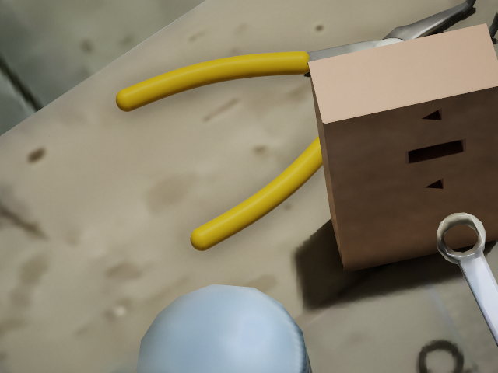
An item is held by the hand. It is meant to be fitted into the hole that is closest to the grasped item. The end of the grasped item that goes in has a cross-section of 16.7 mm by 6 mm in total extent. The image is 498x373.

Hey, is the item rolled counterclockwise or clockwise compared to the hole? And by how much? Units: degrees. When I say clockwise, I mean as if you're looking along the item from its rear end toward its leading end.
3° counterclockwise
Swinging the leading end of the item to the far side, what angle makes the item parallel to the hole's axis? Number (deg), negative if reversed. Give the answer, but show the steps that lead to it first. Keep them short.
If it were straight, the item would be seen about 63° from end-on
It's seen about 72° from end-on
Its rear end leans 72 - 63 = 9° to the far side, so its leading end points to the near side
=> +9
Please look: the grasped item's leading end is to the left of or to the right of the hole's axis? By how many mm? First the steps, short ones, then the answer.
Leading end at (451, 217), hole at (435, 151)
Gap along the axis ≈ 26.1 mm
Pushed straight in, it lands at (432, 152)
Its miss has a component of 3.0 px left
Scale that way ≈ 2.92 px/mm
Offset = 3.0 / 2.92 = 1.0 mm
=> 1.0 mm left
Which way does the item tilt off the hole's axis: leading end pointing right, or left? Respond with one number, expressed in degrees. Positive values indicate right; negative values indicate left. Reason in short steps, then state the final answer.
Leading end at (451, 217)
30 mm back along its center line: (488, 295)
If it were straight, that would be at (473, 295)
The difference has a component of 15.1 px right
At about 3.05 px/mm, that's 15.1 / 3.05 = 5.0 mm
Its rear end leans asin(5.0 / 30) = 10° that way, so its leading end points left
=> -10
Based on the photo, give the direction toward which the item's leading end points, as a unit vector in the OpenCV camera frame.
[-0.37, -0.85, 0.37]
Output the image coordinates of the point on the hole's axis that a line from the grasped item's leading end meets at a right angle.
(454, 216)
